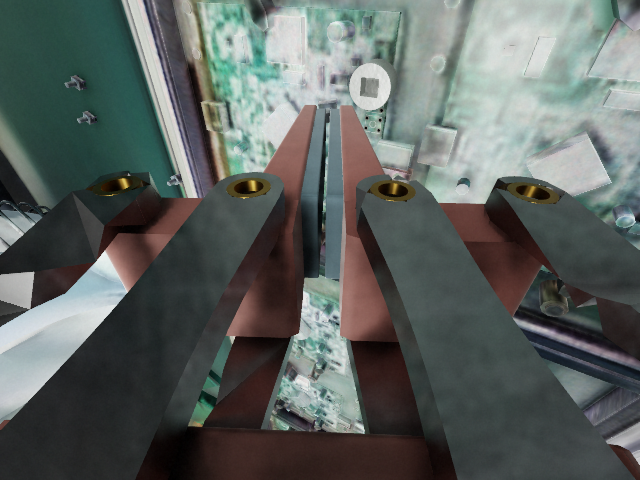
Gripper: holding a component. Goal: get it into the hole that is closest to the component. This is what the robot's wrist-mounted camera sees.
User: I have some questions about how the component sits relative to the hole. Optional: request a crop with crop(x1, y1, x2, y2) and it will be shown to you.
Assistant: crop(290, 60, 400, 170)
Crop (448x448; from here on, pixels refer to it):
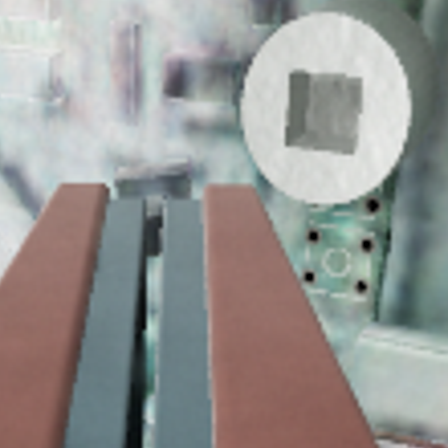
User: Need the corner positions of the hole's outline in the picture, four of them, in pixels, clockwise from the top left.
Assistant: (290, 69), (364, 77), (355, 156), (283, 146)
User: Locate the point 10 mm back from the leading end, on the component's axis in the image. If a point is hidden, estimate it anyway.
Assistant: (154, 234)
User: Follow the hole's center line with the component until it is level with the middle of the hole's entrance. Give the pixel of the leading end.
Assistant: (261, 125)
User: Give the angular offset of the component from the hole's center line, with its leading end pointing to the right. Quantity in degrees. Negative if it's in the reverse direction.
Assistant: -24
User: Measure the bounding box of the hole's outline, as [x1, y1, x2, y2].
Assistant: [283, 69, 364, 156]
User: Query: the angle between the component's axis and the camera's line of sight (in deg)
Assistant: 17 degrees
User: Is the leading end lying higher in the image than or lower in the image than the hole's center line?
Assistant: lower
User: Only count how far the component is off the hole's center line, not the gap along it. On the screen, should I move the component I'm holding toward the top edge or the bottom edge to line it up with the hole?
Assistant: top
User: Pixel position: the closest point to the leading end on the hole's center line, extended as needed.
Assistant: (225, 182)
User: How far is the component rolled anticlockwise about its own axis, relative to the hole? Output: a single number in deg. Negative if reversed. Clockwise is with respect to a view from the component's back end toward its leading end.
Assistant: 8
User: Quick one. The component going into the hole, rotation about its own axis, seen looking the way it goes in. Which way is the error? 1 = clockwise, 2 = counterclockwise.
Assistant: 2
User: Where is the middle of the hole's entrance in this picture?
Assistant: (323, 113)
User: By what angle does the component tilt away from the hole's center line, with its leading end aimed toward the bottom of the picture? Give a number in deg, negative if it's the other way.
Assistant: 0
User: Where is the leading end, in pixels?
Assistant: (157, 194)
